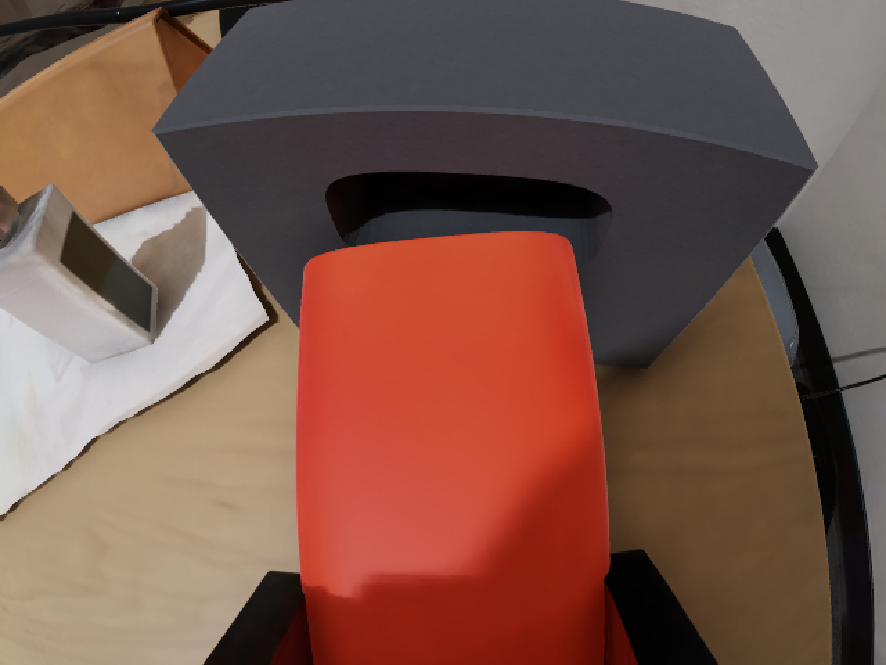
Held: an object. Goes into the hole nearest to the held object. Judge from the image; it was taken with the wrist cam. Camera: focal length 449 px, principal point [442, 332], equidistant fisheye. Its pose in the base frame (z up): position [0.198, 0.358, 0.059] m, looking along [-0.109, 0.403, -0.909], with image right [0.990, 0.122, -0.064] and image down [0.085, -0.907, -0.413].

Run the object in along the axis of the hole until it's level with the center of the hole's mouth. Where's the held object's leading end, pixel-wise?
[442, 245]
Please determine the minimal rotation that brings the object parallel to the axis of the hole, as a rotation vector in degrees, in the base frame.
[-4, 0, -10]
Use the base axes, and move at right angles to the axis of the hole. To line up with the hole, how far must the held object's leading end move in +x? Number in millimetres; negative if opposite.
4.0
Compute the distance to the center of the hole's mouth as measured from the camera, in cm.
6.8 cm
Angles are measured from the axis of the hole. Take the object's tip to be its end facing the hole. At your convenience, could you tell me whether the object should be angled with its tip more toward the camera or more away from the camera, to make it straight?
Away
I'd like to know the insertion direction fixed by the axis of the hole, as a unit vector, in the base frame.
[0.00, 1.00, 0.00]
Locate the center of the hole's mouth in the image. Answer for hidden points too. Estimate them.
[466, 225]
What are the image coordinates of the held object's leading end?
[438, 269]
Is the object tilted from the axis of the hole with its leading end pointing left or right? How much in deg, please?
left, 11 deg
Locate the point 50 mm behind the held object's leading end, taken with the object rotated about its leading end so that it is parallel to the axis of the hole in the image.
[389, 613]
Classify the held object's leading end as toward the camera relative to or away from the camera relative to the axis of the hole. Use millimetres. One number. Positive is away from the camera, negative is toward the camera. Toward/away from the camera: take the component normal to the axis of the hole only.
6.2
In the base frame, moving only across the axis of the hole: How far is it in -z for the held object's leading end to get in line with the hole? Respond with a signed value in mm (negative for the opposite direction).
-5.7
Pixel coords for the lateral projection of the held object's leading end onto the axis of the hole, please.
[462, 250]
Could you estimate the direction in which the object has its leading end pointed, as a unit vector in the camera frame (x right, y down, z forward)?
[-0.06, -0.94, 0.35]
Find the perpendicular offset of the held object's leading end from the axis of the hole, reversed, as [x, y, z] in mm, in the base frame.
[4.0, 0.0, 5.7]
